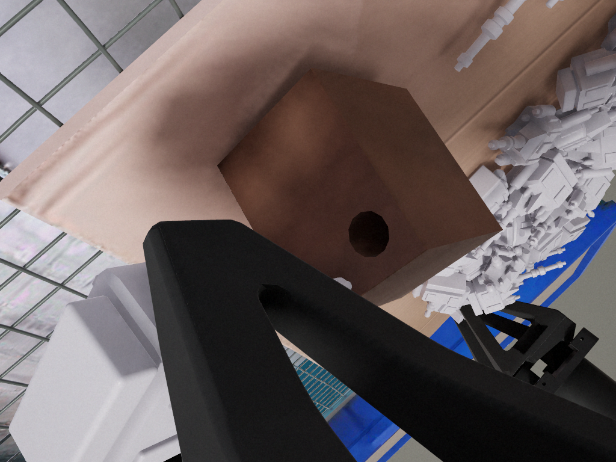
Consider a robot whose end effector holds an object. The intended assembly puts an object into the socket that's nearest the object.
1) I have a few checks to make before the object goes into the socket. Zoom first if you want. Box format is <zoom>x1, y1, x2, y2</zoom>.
<zoom>250, 150, 460, 360</zoom>
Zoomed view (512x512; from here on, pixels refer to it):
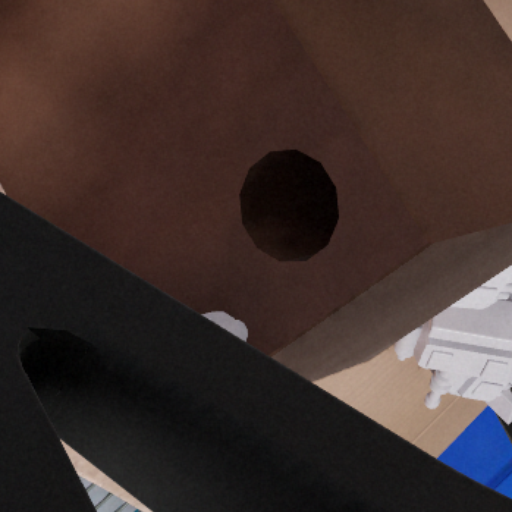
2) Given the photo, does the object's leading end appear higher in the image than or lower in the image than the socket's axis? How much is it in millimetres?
lower, 10 mm
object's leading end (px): (236, 332)
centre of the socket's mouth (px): (288, 205)
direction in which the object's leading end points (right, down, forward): [0.59, -0.09, 0.80]
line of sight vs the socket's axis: 30 degrees
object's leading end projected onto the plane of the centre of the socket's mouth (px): (299, 313)
